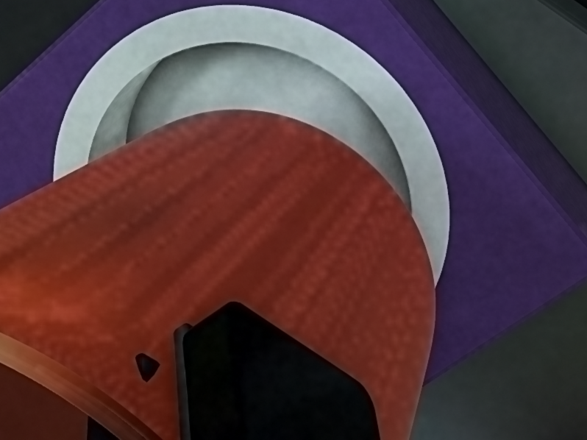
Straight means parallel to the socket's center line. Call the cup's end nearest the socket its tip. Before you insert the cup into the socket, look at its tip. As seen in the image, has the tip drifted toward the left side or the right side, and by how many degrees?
The right side, 7 degrees
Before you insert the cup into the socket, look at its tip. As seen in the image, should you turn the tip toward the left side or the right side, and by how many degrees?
The left side, 7 degrees
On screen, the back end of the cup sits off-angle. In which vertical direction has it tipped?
Down
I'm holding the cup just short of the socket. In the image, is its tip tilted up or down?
Up
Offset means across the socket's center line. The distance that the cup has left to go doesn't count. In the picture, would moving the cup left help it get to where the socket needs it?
Yes
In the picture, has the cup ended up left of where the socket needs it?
No
